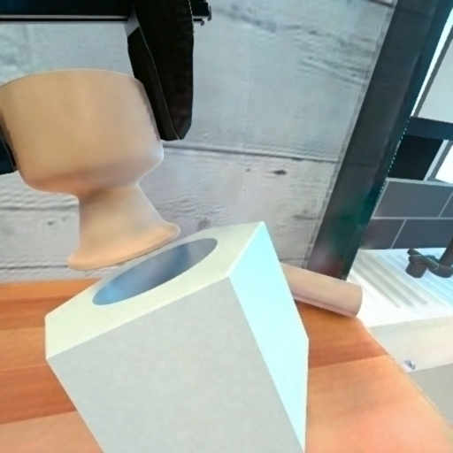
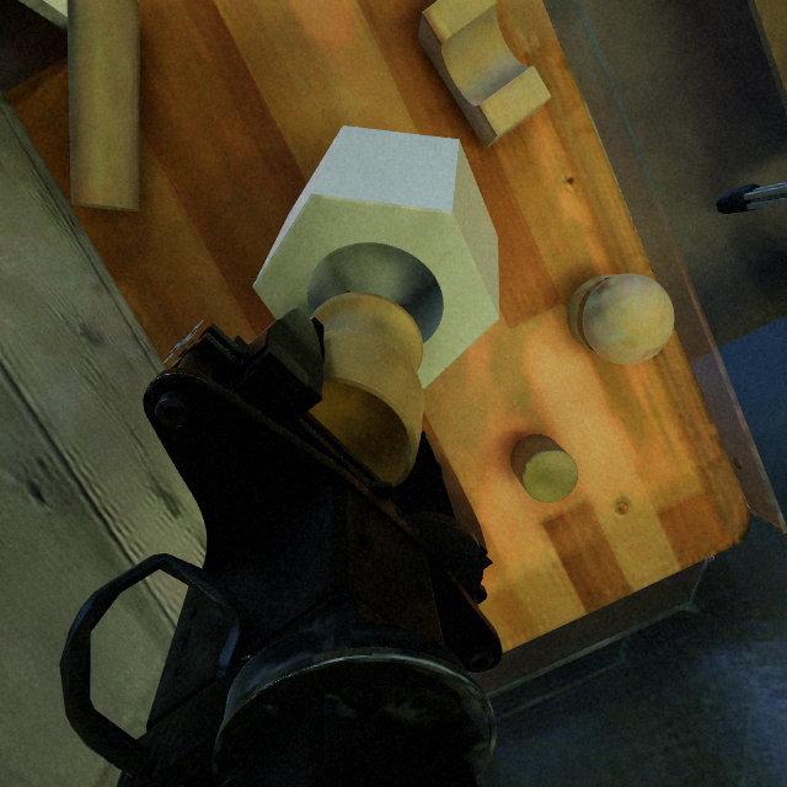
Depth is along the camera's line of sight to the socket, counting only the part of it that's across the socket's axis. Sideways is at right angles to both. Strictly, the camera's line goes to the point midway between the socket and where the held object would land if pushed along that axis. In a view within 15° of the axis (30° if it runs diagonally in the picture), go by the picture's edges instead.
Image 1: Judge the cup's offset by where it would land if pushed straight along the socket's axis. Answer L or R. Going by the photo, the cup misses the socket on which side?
L

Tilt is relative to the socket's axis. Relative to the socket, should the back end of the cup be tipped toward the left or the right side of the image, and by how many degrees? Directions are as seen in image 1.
Toward the left side, 6.9 degrees

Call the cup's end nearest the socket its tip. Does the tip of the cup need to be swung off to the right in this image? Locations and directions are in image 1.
Yes.

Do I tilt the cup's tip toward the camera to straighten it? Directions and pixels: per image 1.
Yes.

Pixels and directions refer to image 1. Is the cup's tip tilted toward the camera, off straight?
No.

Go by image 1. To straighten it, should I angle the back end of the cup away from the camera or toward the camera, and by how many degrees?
Away from the camera, 6.8 degrees

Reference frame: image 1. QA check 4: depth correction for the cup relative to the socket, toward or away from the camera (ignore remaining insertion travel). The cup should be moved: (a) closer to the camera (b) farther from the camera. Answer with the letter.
a

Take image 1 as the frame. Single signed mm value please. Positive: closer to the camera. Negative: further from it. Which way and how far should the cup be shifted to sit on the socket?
9.4

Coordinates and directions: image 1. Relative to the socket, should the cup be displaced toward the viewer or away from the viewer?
Toward the viewer
